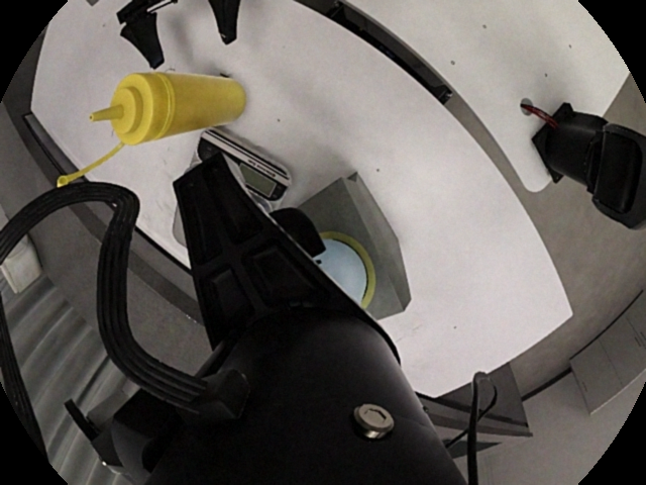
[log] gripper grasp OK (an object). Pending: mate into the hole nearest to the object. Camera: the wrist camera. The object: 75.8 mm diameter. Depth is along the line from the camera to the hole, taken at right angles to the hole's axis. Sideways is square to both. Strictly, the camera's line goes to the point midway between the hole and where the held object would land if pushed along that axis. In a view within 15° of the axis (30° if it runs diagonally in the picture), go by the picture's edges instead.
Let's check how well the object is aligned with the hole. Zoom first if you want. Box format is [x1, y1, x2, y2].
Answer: [240, 200, 390, 350]
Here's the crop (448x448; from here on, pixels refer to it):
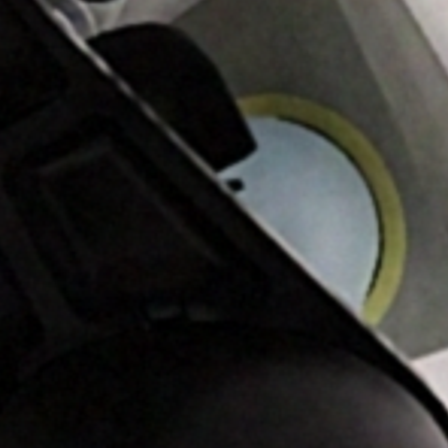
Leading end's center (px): (253, 239)
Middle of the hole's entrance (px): (273, 232)
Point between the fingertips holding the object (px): (221, 309)
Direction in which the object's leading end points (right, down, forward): [0.15, -0.14, 0.98]
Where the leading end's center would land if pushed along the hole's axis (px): (281, 227)
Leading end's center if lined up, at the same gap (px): (245, 244)
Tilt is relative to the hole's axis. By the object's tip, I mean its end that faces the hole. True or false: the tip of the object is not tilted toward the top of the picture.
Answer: False
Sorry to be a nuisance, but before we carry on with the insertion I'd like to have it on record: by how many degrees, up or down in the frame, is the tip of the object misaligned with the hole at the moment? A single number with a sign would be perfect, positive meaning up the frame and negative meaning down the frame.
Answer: +12°
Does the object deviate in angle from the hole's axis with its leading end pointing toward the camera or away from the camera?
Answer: Away
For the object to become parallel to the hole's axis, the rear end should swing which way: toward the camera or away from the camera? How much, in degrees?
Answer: Away, 19°
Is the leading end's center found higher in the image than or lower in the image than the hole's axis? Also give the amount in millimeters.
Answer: Higher, 0.5 mm
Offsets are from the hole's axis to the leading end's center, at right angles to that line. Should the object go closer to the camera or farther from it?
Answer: Farther
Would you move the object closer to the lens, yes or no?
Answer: No
